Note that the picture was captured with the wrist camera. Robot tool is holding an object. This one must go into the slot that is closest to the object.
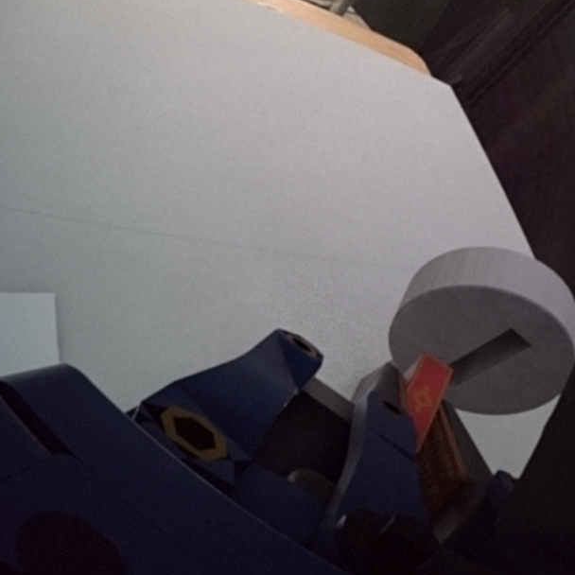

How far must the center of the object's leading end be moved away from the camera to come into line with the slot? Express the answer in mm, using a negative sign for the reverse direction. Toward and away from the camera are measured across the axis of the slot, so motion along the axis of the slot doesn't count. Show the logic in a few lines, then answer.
Leading end at (406, 394), slot at (479, 360)
Gap along the axis ≈ 34.1 mm
Pushed straight in, it lands at (432, 323)
Its miss has a component of 22.8 px nearer to the camera
Scale that way ≈ 1.75 px/mm
Offset = 22.8 / 1.75 = 13.0 mm
So: 13.0

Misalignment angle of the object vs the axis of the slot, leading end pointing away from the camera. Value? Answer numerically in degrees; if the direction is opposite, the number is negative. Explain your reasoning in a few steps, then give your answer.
If it were straight, the object would be seen about 56° from end-on
It's seen about 51° from end-on
Its tail end leans 56 - 51 = 5° nearer to the camera, so its leading end points further from the camera
So: 5

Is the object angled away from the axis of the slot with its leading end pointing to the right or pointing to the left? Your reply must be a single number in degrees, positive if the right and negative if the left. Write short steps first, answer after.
Leading end at (406, 394)
10 mm back along its center line: (395, 416)
If it were straight, that would be at (396, 418)
The difference has a component of 2.1 px to the left
At about 3.2 px/mm, that's 2.1 / 3.2 = 0.7 mm
Its tail end leans asin(0.7 / 10) = 4° that way, so its leading end points to the right
So: 4

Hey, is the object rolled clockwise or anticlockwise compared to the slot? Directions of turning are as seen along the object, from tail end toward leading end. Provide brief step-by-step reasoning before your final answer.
Across its leading end, its midline runs from (392, 385) to (419, 402)
Matched to the slot, that would run from (394, 384) to (417, 403)
So it's rolled about 12° anticlockwise
So: Anticlockwise
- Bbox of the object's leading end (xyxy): [366, 350, 453, 428]
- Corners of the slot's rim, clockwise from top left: (432, 372), (511, 327), (532, 345), (452, 387)
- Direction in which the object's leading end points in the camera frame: [0.38, -0.43, 0.82]
